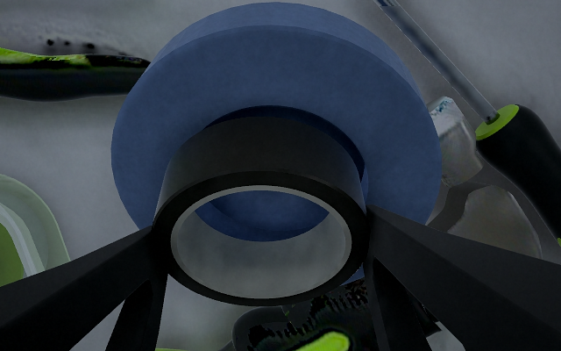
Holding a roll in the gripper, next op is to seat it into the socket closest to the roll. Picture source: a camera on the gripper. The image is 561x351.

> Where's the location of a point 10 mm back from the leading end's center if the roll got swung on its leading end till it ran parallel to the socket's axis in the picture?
(259, 220)
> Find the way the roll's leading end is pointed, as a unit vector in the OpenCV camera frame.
[-0.02, -0.68, 0.73]
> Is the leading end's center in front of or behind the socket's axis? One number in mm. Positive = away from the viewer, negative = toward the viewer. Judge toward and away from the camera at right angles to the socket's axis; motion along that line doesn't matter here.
-2.5
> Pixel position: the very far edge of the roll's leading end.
(255, 253)
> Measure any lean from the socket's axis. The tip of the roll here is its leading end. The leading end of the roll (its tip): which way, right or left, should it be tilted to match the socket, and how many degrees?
Right, 5°
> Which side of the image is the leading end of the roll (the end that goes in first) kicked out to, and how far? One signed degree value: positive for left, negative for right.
5°
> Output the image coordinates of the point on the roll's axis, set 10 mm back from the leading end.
(262, 223)
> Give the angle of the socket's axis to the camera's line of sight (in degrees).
38
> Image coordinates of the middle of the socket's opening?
(273, 189)
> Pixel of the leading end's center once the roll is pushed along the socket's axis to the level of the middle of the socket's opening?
(264, 180)
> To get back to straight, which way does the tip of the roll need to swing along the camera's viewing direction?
Away from the camera
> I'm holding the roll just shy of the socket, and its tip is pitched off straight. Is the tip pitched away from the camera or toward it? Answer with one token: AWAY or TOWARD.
TOWARD
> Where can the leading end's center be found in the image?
(262, 194)
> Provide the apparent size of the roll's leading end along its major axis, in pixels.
196
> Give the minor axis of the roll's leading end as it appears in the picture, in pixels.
138
